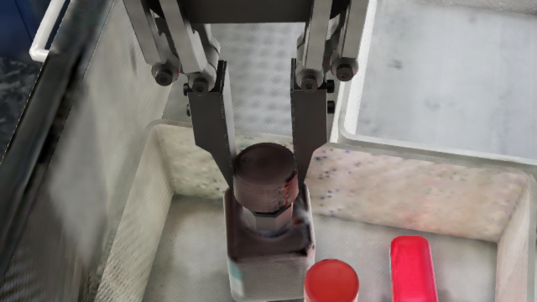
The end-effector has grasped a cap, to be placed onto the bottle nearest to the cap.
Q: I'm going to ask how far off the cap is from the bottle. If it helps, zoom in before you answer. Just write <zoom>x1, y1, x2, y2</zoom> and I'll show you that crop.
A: <zoom>200, 150, 300, 250</zoom>
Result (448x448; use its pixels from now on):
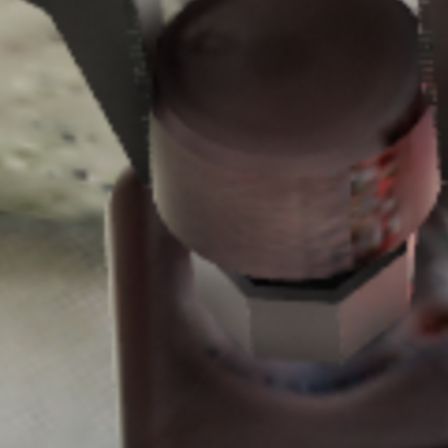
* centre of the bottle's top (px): [302, 205]
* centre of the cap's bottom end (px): [297, 176]
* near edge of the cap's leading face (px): [304, 284]
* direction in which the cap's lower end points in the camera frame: [0.05, 0.73, 0.68]
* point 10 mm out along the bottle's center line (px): [298, 150]
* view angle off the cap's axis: 45°
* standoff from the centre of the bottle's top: 9.0 mm
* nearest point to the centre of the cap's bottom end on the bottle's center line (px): [299, 156]
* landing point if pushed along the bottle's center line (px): [300, 225]
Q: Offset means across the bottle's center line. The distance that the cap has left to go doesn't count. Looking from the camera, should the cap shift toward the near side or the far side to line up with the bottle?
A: Far side
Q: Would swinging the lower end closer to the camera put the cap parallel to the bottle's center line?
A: no
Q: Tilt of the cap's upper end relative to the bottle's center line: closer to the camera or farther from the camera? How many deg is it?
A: 14° farther
